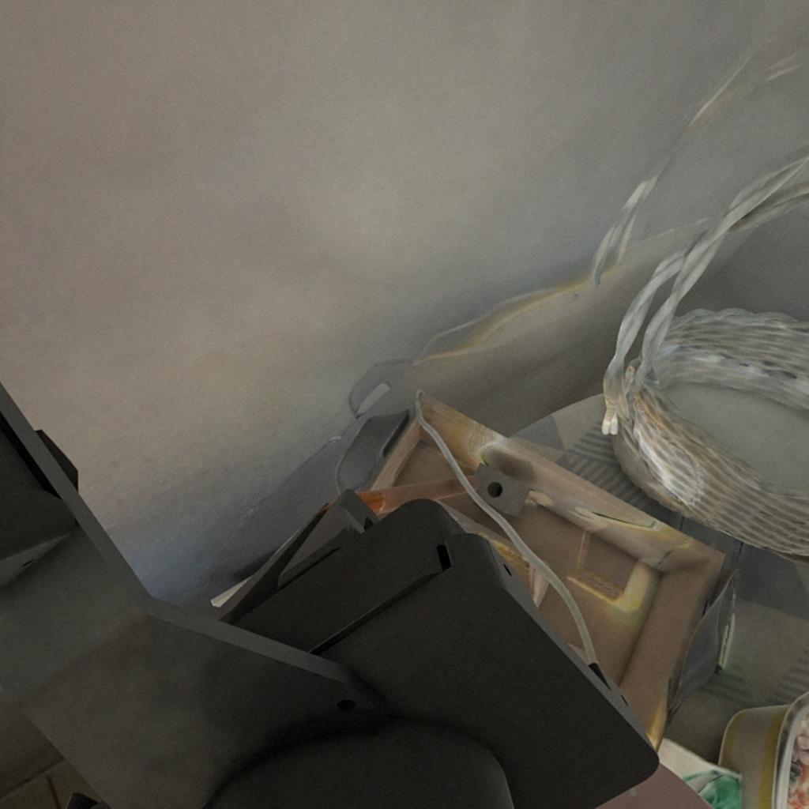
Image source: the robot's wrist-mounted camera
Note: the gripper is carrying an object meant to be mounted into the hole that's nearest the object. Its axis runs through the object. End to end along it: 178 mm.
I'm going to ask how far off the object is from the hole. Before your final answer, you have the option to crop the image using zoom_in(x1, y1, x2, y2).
zoom_in(420, 430, 520, 530)
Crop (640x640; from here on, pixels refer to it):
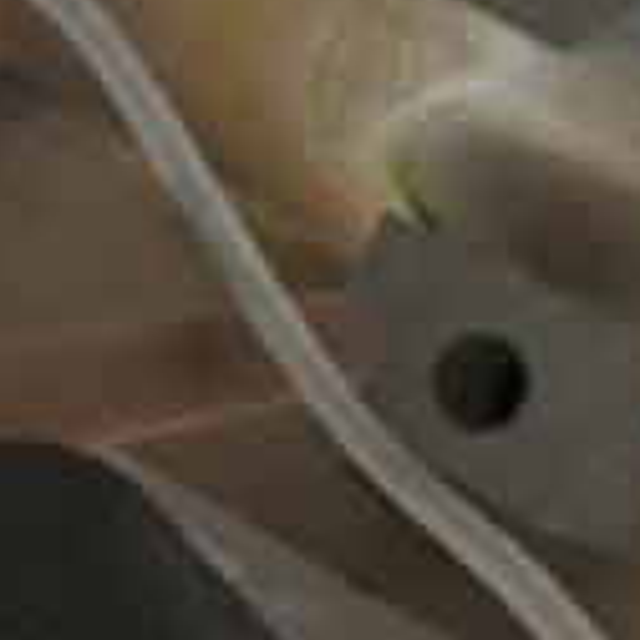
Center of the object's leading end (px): [332, 340]
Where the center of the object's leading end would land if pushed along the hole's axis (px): [447, 379]
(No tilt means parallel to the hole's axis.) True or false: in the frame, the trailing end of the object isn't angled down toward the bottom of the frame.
False
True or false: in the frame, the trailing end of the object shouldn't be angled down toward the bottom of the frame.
True
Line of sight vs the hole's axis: 22 degrees
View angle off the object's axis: 17 degrees
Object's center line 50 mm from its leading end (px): [163, 373]
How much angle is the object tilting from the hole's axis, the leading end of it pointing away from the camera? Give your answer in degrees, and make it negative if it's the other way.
10
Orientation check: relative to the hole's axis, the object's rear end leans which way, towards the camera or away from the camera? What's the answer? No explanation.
Towards
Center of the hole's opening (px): [479, 382]
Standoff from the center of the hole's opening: 30.3 mm
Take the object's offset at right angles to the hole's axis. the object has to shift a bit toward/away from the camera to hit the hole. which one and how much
toward, 3.4 mm
